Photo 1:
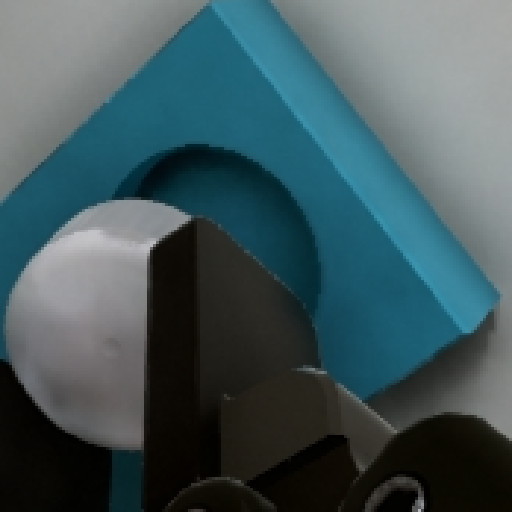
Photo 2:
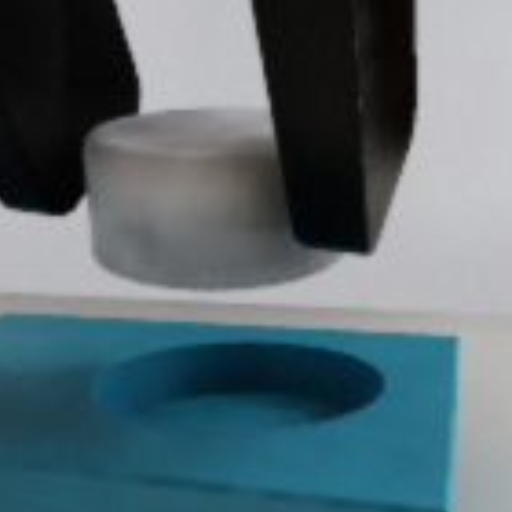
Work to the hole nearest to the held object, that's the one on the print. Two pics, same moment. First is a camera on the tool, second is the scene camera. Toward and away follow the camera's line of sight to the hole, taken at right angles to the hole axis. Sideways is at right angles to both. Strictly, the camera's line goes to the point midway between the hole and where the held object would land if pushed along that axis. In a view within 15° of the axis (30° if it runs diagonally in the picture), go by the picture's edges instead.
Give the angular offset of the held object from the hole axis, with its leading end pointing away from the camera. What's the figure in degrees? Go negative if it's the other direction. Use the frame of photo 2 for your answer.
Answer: 14
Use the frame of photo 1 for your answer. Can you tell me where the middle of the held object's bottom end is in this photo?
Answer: [141, 305]
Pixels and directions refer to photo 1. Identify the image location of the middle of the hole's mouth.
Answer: [204, 265]
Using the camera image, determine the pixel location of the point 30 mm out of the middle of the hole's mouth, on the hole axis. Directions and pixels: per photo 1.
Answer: [89, 326]
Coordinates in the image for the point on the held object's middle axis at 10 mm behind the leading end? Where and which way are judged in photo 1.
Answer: [117, 340]
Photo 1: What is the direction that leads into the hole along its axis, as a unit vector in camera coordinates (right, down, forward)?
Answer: [0.48, -0.15, 0.87]
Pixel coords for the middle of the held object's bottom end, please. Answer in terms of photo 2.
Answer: [220, 239]
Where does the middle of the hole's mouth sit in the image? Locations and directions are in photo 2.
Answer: [238, 377]
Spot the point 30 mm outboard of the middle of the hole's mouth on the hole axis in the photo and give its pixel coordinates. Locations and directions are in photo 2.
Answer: [233, 109]
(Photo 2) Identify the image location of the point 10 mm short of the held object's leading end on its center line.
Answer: [217, 150]
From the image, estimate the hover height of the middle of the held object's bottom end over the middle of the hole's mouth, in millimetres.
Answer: 15.9
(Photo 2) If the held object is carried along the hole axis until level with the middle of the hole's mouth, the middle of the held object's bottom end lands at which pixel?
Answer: [223, 377]
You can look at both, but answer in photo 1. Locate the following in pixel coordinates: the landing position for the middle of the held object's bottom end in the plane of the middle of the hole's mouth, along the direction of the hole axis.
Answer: [198, 275]
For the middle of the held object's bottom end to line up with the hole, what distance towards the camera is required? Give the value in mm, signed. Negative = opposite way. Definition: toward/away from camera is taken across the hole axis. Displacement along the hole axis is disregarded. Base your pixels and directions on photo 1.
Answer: 1.6
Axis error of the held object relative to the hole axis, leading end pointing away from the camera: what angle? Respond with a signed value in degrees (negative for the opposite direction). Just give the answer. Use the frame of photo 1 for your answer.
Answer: 6
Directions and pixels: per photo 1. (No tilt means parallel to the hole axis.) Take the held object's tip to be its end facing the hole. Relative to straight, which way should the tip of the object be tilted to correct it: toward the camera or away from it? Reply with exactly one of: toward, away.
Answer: toward
